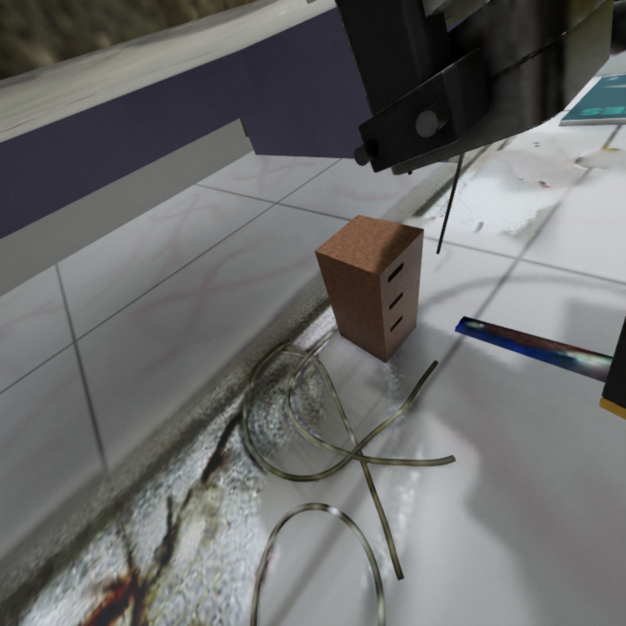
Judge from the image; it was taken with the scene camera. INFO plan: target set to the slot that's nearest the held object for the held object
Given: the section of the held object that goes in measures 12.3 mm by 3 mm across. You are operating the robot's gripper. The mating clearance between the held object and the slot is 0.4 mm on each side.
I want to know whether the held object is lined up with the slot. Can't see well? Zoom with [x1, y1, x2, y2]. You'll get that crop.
[320, 220, 560, 460]
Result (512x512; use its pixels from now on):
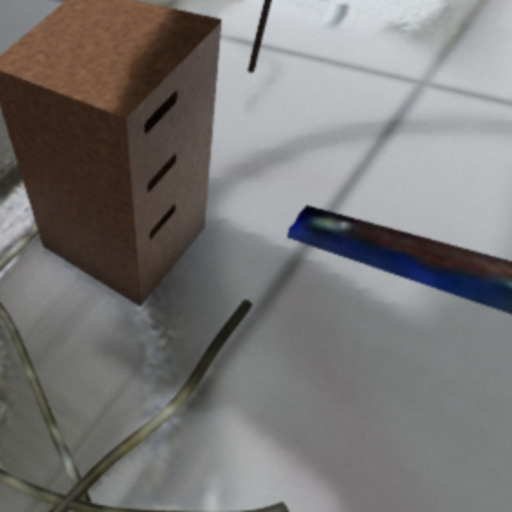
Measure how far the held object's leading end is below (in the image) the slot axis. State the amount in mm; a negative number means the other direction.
-2
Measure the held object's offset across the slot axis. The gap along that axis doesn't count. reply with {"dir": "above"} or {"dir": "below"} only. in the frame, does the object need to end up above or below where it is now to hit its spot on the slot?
{"dir": "below"}
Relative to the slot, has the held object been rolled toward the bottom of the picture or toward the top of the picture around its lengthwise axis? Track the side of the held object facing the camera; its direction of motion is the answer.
Up
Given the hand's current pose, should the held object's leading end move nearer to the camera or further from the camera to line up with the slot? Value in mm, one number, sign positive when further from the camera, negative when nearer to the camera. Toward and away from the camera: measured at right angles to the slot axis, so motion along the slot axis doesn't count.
-1
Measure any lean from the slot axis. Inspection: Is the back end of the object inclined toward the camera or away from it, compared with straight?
The back end is inclined 7° toward the camera.
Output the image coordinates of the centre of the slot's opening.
[161, 173]
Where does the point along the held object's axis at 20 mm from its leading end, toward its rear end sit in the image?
[404, 253]
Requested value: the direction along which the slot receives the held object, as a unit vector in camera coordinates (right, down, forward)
[-0.69, -0.41, 0.60]
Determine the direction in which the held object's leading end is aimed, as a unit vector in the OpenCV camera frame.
[-0.64, -0.29, 0.71]
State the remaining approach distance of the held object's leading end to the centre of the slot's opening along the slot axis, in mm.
32 mm
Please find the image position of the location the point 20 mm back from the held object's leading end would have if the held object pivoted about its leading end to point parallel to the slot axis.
[400, 264]
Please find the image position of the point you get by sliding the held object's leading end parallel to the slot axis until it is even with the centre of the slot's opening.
[167, 166]
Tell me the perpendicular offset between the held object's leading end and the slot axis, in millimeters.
2
